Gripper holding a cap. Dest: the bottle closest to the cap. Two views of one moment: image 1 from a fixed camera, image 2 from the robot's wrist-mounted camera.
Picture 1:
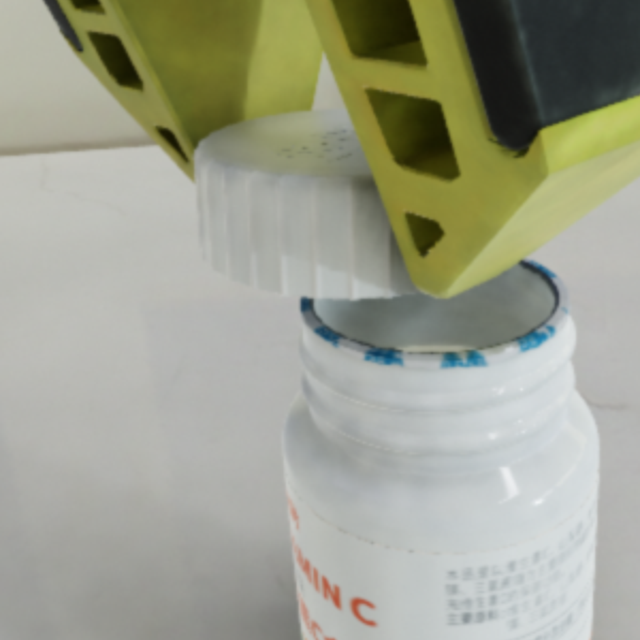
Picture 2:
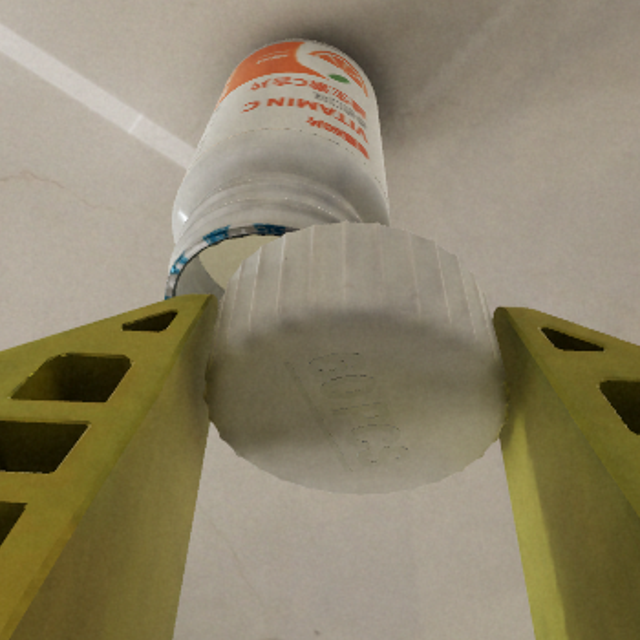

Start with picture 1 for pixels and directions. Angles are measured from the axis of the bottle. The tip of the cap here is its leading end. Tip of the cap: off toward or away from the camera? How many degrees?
Toward, 3°

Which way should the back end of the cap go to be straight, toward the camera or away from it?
Toward the camera, by 3°.

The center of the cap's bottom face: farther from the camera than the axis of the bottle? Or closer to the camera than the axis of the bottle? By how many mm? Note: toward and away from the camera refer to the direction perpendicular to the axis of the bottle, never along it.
Farther, 8.8 mm

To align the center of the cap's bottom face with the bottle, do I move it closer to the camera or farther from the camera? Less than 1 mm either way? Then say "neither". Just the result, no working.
Closer

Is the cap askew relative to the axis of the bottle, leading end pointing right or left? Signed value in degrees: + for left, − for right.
2

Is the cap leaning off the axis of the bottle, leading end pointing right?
No
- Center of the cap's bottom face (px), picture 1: (348, 241)
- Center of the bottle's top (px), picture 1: (431, 292)
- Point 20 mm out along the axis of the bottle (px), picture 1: (427, 148)
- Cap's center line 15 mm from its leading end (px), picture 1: (345, 138)
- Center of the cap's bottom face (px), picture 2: (352, 323)
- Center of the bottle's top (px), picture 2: (268, 311)
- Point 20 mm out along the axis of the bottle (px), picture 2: (251, 421)
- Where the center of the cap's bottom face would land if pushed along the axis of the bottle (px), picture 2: (351, 303)
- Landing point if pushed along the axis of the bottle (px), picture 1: (349, 268)

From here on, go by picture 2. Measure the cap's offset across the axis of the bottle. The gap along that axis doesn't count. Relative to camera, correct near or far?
Far

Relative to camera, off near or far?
Near
